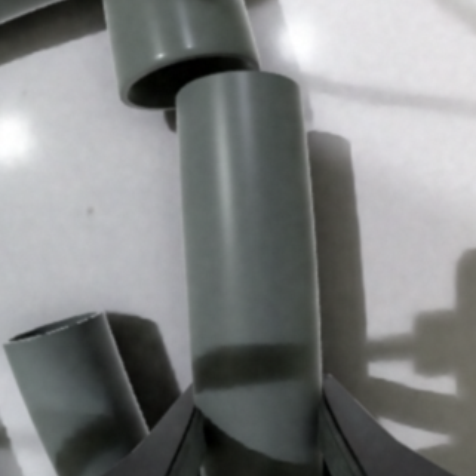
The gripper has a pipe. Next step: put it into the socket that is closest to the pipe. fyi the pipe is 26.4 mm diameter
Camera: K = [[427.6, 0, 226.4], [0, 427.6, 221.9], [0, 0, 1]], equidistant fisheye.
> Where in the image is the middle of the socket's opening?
[190, 84]

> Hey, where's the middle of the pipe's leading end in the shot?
[238, 95]

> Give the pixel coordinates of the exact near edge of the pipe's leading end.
[237, 70]

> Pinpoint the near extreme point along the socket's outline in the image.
[181, 60]

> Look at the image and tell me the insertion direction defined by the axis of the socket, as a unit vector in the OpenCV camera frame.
[-0.22, -0.98, 0.02]

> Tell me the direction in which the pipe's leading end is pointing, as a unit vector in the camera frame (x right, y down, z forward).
[-0.06, -1.00, 0.07]

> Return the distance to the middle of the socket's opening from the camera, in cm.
9.6 cm

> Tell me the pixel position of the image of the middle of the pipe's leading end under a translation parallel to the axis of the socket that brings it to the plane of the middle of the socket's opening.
[232, 70]

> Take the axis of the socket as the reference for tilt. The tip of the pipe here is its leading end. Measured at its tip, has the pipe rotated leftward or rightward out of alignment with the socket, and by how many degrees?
Rightward, 9°

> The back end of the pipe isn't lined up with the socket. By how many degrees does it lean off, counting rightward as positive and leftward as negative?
-9°

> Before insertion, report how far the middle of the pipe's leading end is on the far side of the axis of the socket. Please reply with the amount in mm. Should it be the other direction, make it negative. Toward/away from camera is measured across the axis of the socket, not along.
-3

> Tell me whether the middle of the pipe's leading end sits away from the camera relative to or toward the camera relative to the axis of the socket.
toward

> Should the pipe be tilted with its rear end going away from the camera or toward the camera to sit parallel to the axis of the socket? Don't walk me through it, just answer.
away
